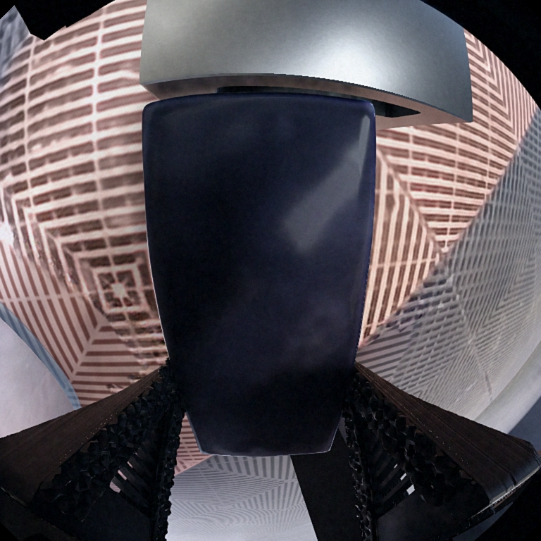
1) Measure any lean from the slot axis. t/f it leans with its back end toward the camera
true
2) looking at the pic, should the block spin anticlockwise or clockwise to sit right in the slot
clockwise
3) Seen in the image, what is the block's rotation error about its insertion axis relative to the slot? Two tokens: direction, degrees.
anticlockwise 7.6
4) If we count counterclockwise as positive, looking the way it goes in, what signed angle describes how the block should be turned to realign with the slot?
-7.6°
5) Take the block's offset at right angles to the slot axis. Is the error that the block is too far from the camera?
No
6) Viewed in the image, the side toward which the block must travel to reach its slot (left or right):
Right
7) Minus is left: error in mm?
-20.4 mm
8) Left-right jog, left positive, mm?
-20.4 mm
